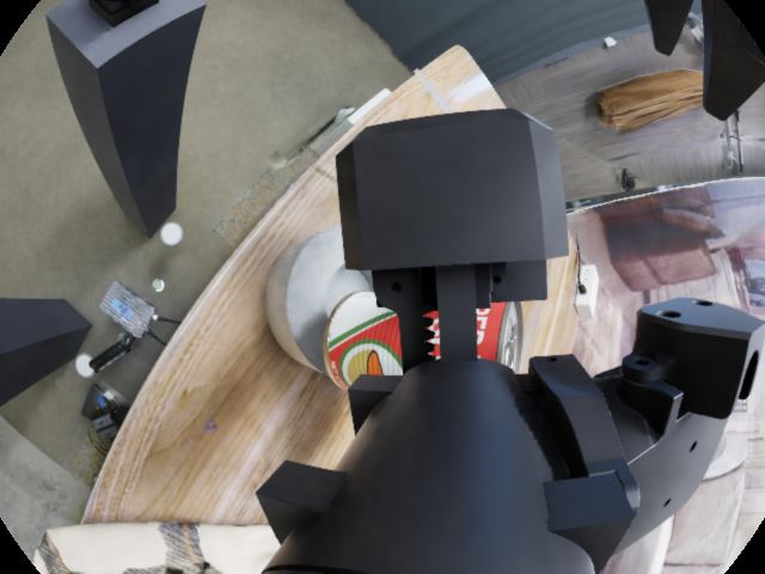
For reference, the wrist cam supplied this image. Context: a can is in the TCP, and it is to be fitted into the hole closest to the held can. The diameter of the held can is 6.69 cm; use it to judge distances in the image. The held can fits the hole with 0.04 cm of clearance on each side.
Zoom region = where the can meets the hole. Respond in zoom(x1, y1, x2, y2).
zoom(140, 120, 570, 550)
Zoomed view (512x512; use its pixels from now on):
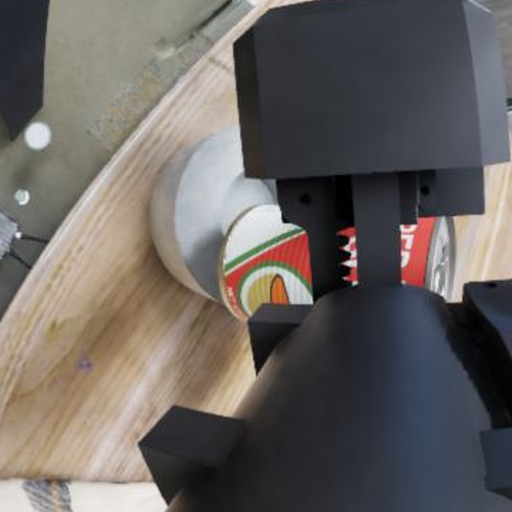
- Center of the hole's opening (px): (266, 216)
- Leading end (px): (259, 263)
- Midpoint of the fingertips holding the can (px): (388, 266)
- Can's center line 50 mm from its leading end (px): (340, 274)
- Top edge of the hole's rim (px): (271, 166)
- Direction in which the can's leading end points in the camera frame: [-0.83, -0.01, 0.56]
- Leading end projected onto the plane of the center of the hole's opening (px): (234, 258)
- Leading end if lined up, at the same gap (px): (293, 216)

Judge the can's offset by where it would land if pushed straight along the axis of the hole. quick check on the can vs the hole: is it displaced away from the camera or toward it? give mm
toward the camera, 21.4 mm

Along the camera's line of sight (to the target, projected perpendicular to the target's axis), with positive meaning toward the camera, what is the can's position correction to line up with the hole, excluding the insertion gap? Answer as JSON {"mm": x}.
{"mm": -21.4}

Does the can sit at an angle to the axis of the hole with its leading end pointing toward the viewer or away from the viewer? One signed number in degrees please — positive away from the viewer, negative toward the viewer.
-19

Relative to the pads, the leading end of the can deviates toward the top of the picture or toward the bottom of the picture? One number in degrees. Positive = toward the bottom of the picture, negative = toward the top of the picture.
-1
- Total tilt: 19°
